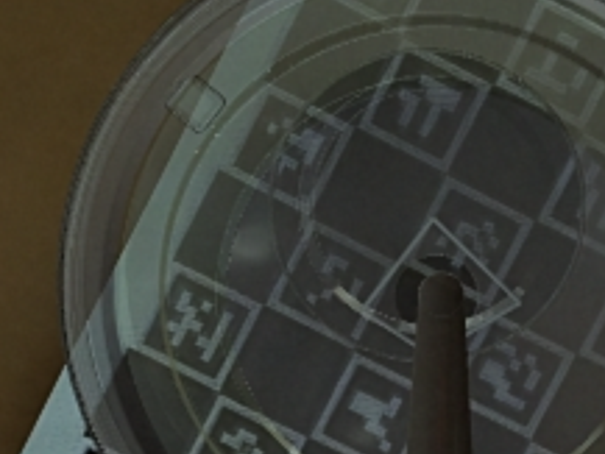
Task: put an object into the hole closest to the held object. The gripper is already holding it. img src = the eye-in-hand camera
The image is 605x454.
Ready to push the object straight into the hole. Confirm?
Yes. It's lined up and straight, so push it straight in.
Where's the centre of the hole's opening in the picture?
(444, 288)
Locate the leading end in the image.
(441, 294)
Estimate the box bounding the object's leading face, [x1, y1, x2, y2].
[418, 271, 464, 317]
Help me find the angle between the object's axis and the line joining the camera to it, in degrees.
10
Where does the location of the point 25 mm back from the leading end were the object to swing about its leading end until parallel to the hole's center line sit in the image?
(439, 329)
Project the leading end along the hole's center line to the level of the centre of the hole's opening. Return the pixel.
(442, 285)
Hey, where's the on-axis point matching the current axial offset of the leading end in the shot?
(443, 298)
